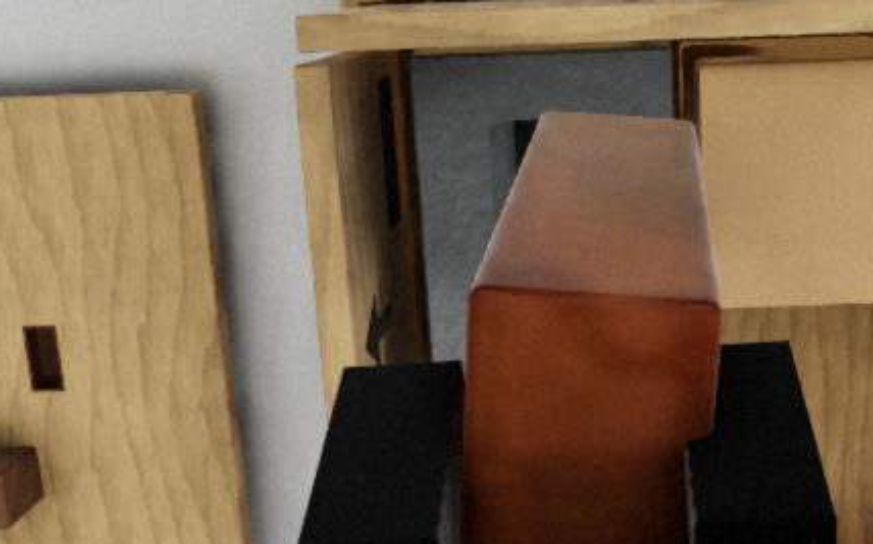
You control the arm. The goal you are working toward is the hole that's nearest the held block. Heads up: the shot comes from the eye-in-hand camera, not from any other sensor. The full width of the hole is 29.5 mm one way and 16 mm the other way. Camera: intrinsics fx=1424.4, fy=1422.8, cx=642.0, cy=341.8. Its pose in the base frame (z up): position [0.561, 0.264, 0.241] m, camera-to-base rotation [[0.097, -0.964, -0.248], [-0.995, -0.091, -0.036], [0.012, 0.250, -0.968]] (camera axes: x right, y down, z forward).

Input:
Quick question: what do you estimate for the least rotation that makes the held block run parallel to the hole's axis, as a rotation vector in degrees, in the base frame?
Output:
[1, 5, 0]

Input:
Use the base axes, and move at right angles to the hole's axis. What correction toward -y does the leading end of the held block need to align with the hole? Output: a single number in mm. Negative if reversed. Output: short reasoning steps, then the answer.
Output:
Move to the right ≈ -5.6 mm, along [0.10, -1.00, 0.00]
Move toward the bottom of the picture ≈ 3.6 mm, along [-1.00, -0.10, 0.00]
y: -5.6 × -1.0 + 3.6 × -0.1 = 5.2 mm
So: -5.2

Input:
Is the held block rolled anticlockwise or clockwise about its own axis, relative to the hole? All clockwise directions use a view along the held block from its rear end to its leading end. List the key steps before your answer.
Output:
Across its leading end, its midline runs from [534, 250] to [684, 260]
Matched to the hole, that would run from [534, 257] to [684, 253]
So it's rolled about 6° clockwise
So: clockwise

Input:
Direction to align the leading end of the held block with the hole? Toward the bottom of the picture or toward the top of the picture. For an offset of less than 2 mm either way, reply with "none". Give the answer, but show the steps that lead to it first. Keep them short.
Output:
Leading end at [609, 255], hole at [564, 245]
Gap along the axis ≈ 25.0 mm
Pushed straight in, it lands at [611, 214]
Its miss has a component of 30.3 px toward the top of the picture
Scale that way ≈ 8.41 px/mm
Offset = 30.3 / 8.41 = 3.6 mm
So: down

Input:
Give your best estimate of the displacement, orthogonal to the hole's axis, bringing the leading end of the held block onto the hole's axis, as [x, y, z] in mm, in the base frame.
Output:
[-4.1, 5.2, 0.0]

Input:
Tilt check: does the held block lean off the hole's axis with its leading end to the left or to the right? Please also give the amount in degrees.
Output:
1° right

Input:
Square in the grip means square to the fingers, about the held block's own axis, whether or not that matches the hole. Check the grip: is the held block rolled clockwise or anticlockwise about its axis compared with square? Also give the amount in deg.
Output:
7° clockwise

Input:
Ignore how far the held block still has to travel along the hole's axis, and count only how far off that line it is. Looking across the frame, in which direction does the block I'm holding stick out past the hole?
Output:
To the right.

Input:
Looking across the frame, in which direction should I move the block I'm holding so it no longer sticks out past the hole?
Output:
To the left.

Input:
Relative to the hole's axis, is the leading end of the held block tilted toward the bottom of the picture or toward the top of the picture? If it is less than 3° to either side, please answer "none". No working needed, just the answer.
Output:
up

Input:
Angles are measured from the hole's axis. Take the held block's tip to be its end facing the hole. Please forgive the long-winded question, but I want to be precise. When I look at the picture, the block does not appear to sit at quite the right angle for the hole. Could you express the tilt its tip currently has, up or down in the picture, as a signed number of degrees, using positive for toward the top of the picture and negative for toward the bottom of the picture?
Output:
+5°
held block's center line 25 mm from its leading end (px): [601, 337]
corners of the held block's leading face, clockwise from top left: [541, 108], [696, 119], [673, 392], [528, 382]
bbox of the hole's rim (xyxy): [488, 116, 636, 368]
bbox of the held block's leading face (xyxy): [528, 108, 696, 392]
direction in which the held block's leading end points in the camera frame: [0.01, -0.33, 0.94]
